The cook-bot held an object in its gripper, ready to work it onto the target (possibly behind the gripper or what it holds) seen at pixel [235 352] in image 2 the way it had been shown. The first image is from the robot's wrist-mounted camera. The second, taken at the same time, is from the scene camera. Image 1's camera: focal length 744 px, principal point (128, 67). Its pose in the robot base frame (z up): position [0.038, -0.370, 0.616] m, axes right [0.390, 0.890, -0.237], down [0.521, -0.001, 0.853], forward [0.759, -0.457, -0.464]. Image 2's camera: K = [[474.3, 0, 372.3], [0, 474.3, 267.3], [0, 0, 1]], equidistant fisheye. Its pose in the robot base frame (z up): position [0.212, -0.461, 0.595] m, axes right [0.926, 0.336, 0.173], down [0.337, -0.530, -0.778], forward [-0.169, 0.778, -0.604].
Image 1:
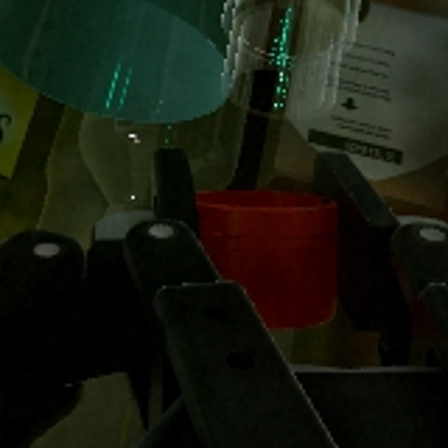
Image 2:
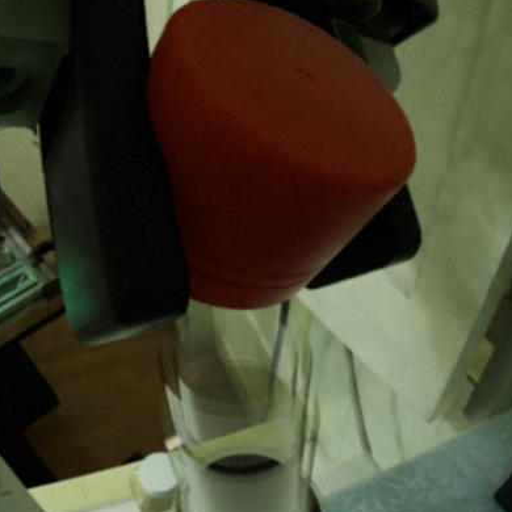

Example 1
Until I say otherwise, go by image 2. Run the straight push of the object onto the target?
Not yet. Swing the object's back end 23° left and 17° farther from the camera, pivoting on its leading end. Shift the object 1.8 mm right and 2.3 mm closer to the camera. Then push it straight on.
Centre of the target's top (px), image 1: (276, 93)
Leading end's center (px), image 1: (258, 198)
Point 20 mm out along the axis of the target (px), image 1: (263, 174)
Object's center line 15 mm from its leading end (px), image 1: (258, 271)
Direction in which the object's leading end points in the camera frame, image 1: [0.02, -1.00, 0.05]
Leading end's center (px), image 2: (218, 205)
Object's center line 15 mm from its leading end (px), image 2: (271, 124)
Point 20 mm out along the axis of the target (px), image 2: (232, 255)
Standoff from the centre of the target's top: 26.7 mm
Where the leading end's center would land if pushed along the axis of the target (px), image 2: (224, 342)
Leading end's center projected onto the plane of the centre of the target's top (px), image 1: (277, 87)
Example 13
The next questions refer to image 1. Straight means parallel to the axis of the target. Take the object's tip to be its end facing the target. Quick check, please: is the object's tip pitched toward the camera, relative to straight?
Yes
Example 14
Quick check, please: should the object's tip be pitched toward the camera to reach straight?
No
